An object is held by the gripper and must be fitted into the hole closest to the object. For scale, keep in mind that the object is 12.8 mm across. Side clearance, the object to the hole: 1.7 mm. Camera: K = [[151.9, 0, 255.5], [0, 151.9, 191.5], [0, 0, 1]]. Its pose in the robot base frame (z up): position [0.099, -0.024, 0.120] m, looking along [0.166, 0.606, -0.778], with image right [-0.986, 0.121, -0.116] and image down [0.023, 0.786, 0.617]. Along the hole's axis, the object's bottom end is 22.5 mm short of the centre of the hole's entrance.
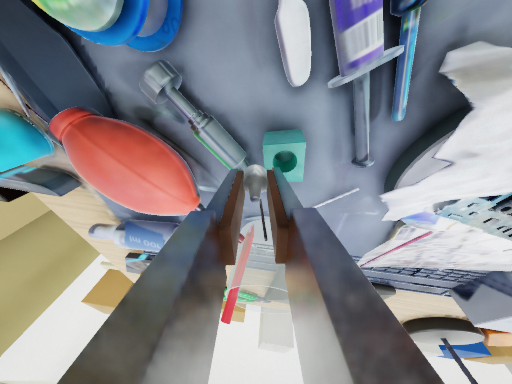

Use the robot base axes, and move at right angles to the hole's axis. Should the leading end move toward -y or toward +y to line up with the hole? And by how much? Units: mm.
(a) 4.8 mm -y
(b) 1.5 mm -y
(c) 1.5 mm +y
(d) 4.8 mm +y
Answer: d
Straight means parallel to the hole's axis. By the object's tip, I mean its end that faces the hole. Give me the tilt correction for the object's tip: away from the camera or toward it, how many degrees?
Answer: Away from the camera, 1.6°
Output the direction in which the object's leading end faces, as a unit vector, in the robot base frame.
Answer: [0.10, -0.04, -0.99]
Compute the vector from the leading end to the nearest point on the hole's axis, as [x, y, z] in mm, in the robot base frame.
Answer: [-16.4, 4.8, 0.0]
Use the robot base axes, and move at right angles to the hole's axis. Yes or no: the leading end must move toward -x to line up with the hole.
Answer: yes
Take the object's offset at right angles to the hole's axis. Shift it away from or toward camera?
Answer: Away
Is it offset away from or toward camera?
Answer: Toward
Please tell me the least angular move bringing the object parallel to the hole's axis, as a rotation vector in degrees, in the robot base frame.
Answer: [2, 5, 0]
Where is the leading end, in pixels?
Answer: (255, 174)
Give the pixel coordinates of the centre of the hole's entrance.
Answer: (284, 162)
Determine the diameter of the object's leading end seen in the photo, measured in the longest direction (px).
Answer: 23 px
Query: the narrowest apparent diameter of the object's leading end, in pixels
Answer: 19 px
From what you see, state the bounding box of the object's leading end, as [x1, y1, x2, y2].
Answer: [243, 164, 267, 184]
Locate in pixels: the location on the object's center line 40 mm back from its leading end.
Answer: (253, 238)
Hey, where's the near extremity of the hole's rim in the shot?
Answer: (286, 150)
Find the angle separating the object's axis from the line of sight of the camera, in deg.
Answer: 33.6°
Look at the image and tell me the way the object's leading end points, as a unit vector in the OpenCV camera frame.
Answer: [0.02, -0.64, 0.77]
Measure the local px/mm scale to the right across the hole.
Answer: 1.5
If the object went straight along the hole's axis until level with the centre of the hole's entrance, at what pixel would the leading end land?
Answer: (259, 156)
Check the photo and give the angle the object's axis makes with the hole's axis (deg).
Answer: 5.9°
